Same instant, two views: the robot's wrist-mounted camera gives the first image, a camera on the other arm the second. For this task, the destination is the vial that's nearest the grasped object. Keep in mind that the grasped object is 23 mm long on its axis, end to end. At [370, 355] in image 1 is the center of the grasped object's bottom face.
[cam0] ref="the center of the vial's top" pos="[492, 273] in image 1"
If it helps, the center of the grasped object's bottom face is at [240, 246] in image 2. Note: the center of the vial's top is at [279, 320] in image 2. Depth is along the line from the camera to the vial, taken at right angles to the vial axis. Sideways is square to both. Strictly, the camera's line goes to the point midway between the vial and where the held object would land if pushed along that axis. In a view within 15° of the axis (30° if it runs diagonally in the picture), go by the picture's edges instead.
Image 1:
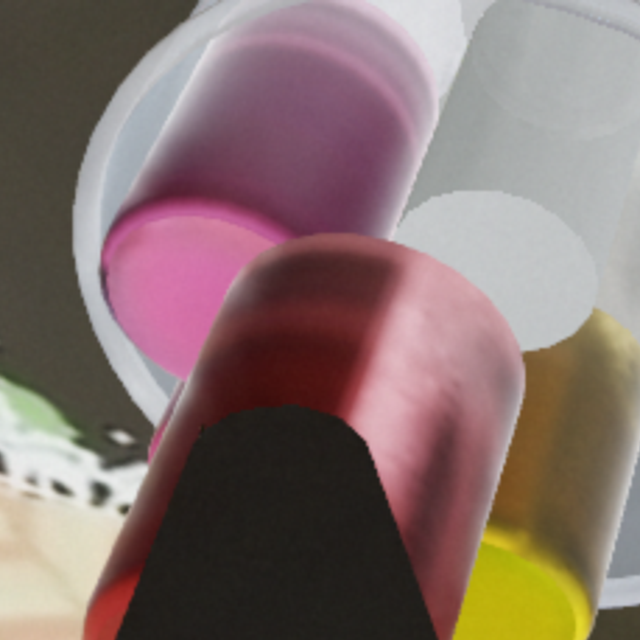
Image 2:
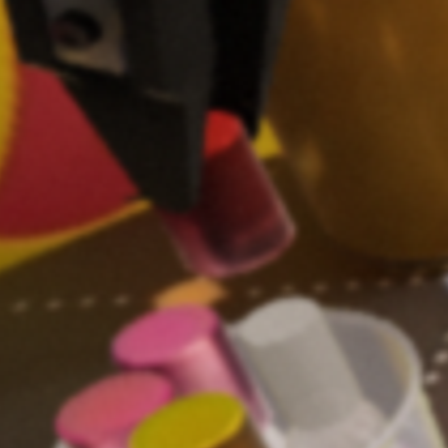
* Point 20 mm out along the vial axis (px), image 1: [407, 522]
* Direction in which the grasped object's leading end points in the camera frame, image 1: [0.30, -0.73, 0.62]
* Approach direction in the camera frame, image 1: [0.30, -0.73, 0.62]
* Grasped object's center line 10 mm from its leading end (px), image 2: [216, 200]
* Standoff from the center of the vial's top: 13.1 mm
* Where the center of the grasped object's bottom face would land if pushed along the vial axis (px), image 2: [271, 303]
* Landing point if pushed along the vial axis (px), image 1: [430, 200]
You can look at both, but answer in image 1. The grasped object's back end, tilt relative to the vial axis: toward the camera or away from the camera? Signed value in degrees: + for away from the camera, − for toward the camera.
0
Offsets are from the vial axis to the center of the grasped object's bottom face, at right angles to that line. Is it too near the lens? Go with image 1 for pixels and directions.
Yes
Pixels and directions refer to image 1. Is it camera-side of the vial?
Yes.
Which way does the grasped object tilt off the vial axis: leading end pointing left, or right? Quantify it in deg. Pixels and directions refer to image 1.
0 degrees
